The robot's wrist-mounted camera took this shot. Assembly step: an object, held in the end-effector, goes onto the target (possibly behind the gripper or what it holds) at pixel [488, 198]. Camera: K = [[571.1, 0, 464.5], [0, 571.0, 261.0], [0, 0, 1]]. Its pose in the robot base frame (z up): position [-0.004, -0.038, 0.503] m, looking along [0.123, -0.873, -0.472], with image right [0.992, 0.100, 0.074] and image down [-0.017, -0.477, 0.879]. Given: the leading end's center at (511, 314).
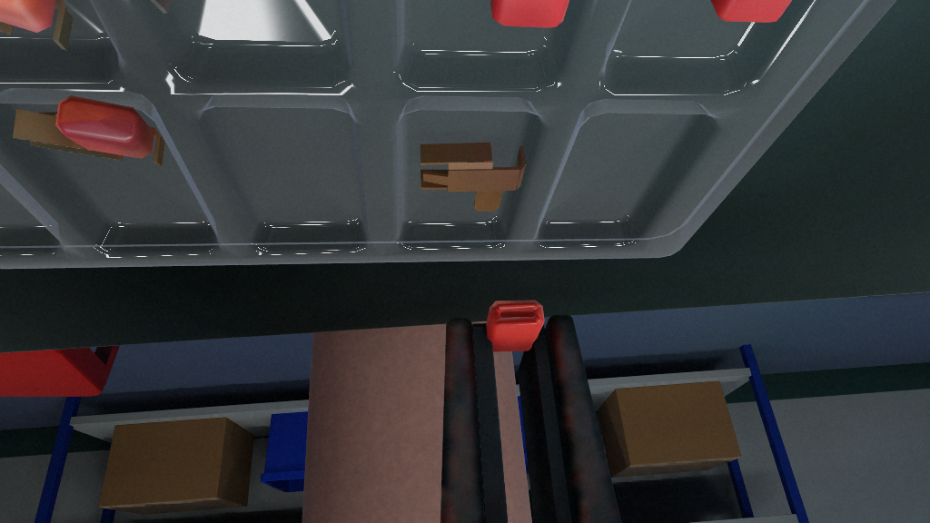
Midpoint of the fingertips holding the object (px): (504, 347)
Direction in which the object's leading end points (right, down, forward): [-0.05, -0.88, 0.47]
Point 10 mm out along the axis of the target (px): (494, 251)

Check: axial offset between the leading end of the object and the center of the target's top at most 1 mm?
No
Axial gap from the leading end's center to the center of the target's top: 0.018 m
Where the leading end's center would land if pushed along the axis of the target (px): (499, 217)

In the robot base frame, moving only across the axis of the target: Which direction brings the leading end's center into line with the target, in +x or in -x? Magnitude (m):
-x, 0.003 m

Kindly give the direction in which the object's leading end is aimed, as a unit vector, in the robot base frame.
[0.02, 0.00, -1.00]

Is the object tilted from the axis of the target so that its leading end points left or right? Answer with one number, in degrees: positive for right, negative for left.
1

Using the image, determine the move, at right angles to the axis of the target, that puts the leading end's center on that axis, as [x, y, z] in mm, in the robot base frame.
[-2.8, 5.9, 0.0]

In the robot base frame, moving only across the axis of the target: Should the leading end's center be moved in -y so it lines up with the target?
No

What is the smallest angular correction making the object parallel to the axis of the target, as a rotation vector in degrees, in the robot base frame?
[0, 1, 0]

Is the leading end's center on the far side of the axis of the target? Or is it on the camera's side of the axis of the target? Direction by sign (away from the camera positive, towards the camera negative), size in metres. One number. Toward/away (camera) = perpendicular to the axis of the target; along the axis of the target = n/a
0.006

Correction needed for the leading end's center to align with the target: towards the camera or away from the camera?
Towards
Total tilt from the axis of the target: 1°
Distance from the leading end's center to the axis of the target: 0.007 m
